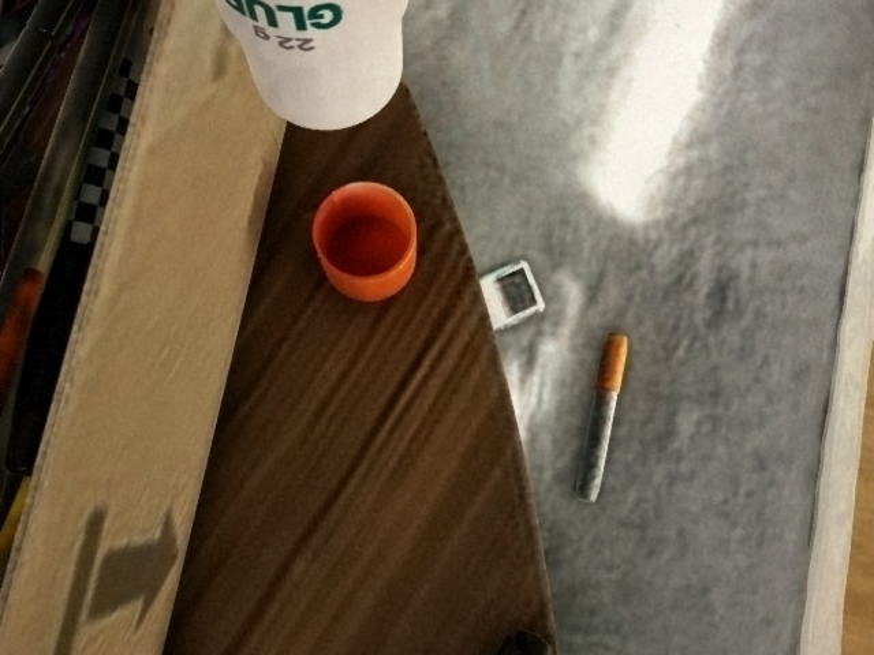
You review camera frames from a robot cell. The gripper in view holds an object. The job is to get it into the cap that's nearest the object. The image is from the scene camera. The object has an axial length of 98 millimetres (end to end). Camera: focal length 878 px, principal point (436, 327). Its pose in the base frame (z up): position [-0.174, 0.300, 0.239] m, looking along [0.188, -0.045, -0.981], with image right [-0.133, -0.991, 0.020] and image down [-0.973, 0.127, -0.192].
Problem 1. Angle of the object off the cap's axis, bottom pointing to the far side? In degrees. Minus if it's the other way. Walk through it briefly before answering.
Bottom at (327, 62)
10 mm back along its center line: (320, 23)
If it were straight, that would be at (320, 28)
The difference has a component of 5.2 px to the far side
At about 6.32 px/mm, that's 5.2 / 6.32 = 0.8 mm
Its back end leans asin(0.8 / 10) = 5° that way, so its bottom points to the near side
Answer: -5

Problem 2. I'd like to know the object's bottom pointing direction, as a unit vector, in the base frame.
[-0.08, 0.01, -1.00]

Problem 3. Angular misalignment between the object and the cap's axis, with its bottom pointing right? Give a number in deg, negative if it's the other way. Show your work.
Bottom at (327, 62)
10 mm back along its center line: (320, 23)
If it were straight, that would be at (320, 28)
The difference has a component of 1.2 px right
At about 6.92 px/mm, that's 1.2 / 6.92 = 0.2 mm
Its back end leans asin(0.2 / 10) = 1° that way, so its bottom points left
Answer: -1

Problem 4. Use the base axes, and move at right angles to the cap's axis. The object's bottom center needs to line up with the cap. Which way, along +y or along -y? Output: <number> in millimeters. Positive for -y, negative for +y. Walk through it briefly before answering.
Move right ≈ 0.3 mm, along [0.08, -1.00, 0.00]
Move to the far side ≈ -0.2 mm, along [1.00, 0.08, 0.00]
y: 0.3 × -1.0 + -0.2 × 0.08 = -0.3 mm
Answer: 0.3
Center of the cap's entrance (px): (364, 230)
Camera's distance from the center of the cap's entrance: 22.4 cm
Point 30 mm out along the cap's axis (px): (355, 189)
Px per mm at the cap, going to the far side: 3.8
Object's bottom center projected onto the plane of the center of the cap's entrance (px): (362, 230)
